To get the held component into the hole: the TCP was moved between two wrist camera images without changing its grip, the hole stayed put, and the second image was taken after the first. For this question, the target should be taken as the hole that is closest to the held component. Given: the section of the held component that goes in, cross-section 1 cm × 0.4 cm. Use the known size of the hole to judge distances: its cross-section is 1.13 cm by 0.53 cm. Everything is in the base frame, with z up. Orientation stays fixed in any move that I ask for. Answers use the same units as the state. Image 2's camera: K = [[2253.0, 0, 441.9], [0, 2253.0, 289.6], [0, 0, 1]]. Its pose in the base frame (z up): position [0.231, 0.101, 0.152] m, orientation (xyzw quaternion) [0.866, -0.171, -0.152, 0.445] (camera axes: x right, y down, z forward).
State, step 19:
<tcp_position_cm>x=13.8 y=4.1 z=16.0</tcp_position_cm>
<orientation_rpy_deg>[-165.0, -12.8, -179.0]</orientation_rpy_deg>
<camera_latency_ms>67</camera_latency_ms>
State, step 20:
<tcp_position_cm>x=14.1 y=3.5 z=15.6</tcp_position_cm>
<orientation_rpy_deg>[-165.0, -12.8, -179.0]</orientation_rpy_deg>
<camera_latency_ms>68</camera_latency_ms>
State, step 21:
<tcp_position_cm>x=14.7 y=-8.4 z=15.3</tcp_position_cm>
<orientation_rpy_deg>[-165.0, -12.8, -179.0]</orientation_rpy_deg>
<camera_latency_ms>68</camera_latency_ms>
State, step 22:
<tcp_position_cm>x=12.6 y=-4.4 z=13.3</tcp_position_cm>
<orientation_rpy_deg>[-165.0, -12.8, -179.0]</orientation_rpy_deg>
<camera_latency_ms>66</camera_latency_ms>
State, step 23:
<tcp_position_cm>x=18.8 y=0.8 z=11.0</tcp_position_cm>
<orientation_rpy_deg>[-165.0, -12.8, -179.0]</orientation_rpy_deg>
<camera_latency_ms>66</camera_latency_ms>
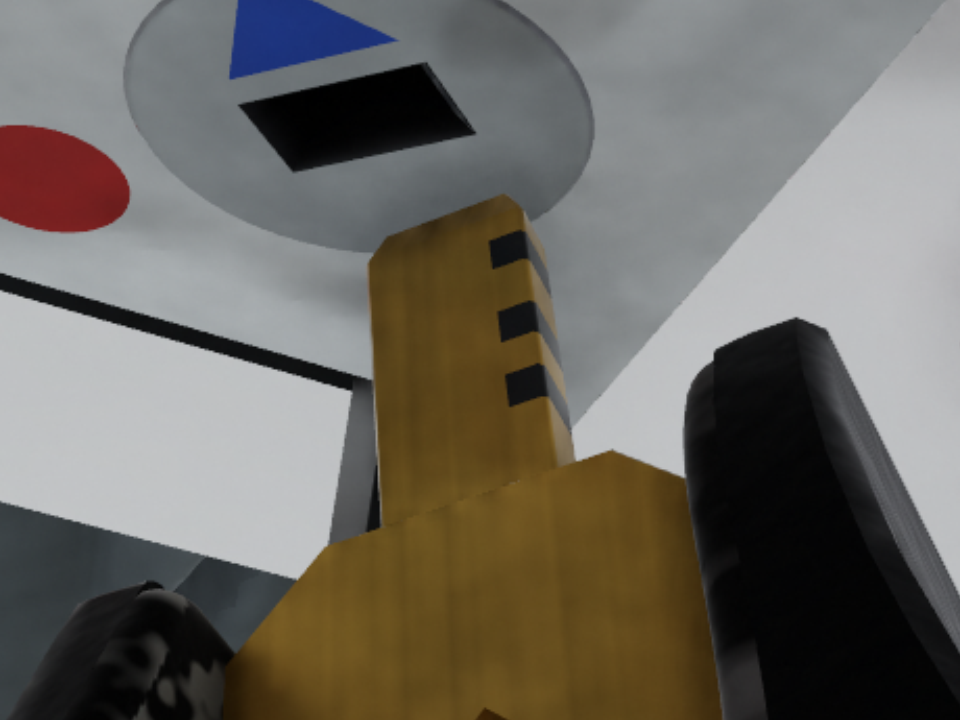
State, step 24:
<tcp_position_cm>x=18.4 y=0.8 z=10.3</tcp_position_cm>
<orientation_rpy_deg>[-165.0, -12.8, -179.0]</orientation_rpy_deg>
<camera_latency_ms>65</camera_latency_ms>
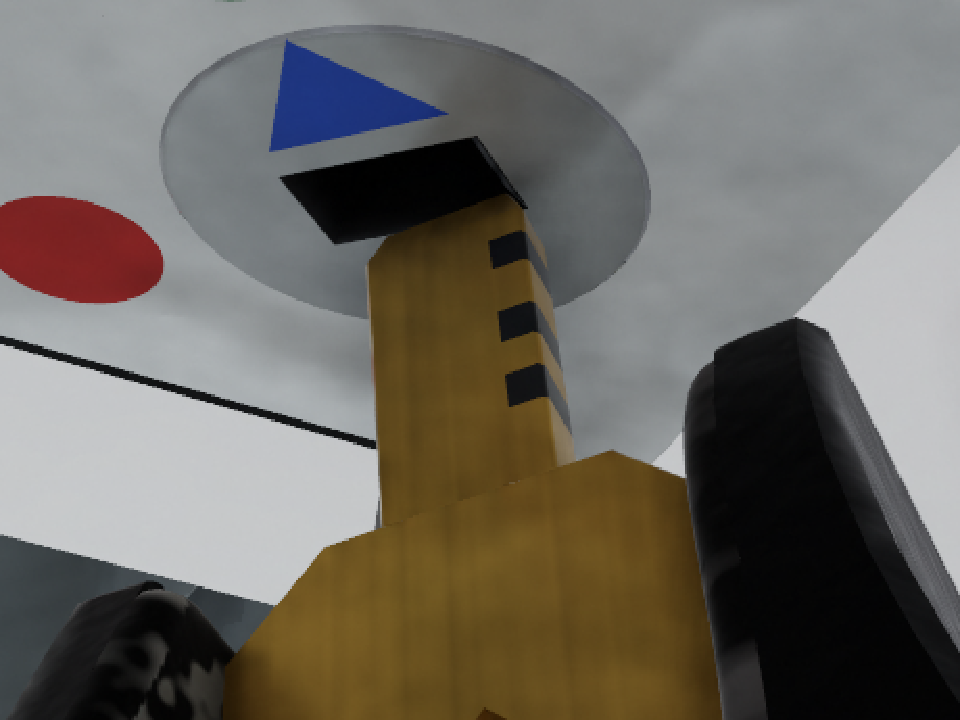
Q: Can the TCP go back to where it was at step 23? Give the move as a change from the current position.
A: x=0.4 y=0.0 z=0.7

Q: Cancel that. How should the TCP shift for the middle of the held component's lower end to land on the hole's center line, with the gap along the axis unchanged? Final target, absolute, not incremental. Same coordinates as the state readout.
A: x=18.1 y=0.9 z=10.3
